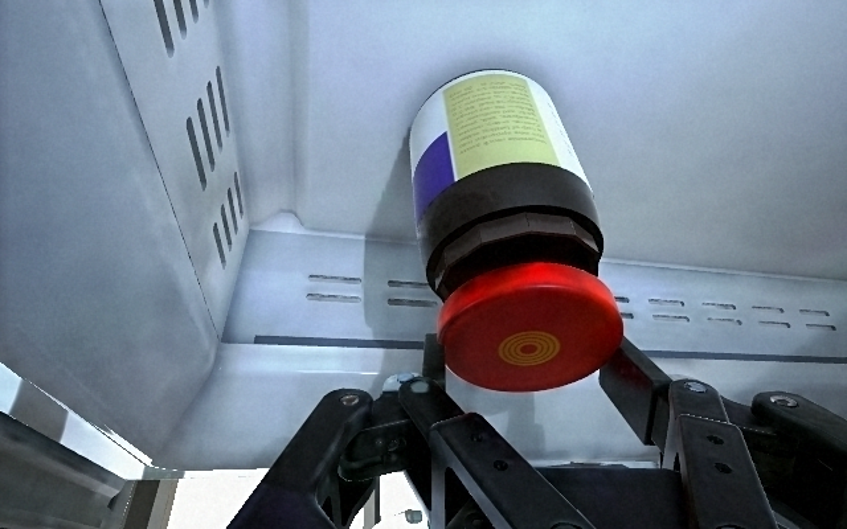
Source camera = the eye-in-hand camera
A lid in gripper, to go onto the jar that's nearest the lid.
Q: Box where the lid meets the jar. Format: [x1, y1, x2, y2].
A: [350, 100, 670, 420]
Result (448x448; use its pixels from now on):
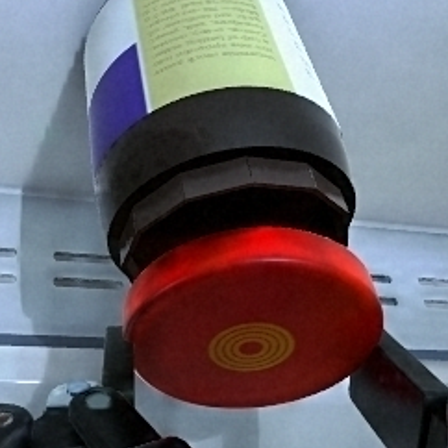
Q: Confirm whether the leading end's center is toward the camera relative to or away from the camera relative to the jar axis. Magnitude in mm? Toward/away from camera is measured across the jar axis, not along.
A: Away, 13.7 mm
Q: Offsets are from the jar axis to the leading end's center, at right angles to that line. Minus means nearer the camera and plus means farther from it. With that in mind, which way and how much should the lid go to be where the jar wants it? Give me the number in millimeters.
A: -13.7 mm
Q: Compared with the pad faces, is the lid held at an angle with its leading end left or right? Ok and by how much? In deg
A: 0°
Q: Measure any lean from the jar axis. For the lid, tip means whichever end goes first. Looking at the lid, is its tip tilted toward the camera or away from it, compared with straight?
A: away
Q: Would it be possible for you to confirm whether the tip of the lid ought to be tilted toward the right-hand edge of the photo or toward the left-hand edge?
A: It ought to be tilted toward the left-hand edge.
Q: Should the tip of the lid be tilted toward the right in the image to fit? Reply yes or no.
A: no
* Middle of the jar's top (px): x=234, y=257
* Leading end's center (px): x=244, y=312
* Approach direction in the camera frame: [-0.06, -0.80, 0.59]
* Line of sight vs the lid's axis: 53°
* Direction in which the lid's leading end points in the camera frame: [0.02, -0.70, 0.72]
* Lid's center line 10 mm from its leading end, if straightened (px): x=252, y=348
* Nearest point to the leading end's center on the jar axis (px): x=241, y=287
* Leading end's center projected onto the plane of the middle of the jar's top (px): x=237, y=284
